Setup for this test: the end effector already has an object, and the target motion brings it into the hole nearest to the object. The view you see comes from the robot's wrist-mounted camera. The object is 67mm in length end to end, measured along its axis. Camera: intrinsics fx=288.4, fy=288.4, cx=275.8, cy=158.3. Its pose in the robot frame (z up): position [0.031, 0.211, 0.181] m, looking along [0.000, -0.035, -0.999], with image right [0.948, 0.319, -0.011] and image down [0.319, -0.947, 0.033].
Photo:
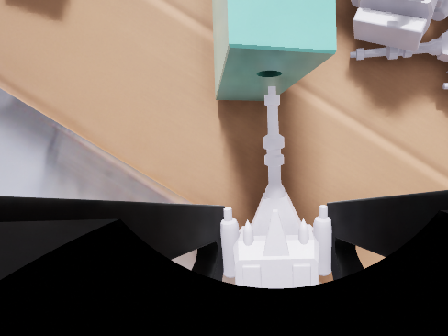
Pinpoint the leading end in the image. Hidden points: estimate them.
(271, 86)
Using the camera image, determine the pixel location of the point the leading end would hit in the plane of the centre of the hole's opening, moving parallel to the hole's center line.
(271, 79)
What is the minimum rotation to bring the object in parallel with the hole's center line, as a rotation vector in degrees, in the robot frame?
[-10, -4, 0]
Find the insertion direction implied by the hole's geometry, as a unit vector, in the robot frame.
[-0.34, 0.94, 0.00]
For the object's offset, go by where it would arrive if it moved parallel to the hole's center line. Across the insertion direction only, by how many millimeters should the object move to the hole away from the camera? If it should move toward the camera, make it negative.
-6 mm
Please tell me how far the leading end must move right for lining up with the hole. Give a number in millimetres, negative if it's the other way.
-1
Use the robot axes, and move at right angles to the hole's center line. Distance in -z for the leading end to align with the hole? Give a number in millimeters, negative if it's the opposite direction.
-6
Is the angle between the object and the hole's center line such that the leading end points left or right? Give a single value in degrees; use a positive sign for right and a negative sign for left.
0
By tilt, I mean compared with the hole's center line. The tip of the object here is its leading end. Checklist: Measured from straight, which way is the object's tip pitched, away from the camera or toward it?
The tip is pitched 11° toward the camera.
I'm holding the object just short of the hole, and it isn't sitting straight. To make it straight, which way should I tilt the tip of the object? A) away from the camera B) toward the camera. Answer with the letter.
A
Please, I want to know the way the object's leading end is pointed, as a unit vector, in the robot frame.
[-0.34, 0.92, 0.18]
